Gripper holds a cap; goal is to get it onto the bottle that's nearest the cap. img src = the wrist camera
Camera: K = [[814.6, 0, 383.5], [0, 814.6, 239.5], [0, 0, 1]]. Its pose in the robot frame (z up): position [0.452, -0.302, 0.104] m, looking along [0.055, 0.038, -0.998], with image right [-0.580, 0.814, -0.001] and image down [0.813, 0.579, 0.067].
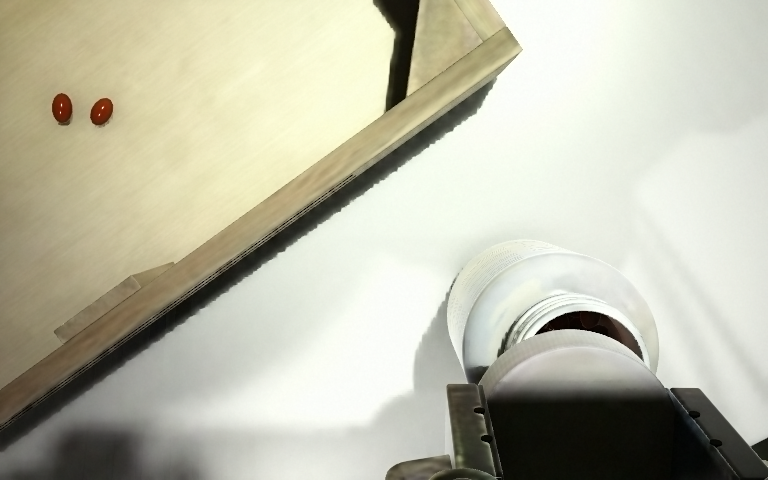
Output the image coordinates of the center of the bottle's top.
(583, 371)
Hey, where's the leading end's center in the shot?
(566, 423)
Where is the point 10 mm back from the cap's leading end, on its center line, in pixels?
(577, 443)
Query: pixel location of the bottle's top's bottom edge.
(581, 439)
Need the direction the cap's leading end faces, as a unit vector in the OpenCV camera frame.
[0.01, -0.16, 0.99]
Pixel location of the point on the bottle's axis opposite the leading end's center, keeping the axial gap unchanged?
(630, 415)
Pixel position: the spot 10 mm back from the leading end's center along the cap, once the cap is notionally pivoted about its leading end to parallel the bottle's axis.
(577, 438)
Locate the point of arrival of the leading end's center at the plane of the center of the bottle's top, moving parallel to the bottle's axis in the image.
(531, 378)
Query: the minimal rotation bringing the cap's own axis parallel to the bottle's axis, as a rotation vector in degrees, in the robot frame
[3, -5, 0]
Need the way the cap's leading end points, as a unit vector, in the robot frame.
[-0.08, -0.05, -1.00]
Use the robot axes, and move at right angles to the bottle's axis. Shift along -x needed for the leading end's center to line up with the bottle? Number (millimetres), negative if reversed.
8.9
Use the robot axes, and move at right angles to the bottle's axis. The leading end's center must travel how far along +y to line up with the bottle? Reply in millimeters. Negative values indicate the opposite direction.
9.7
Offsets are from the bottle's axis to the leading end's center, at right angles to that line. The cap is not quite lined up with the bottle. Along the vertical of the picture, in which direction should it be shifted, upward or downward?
Upward
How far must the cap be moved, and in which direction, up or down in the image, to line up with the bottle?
1.6 mm up
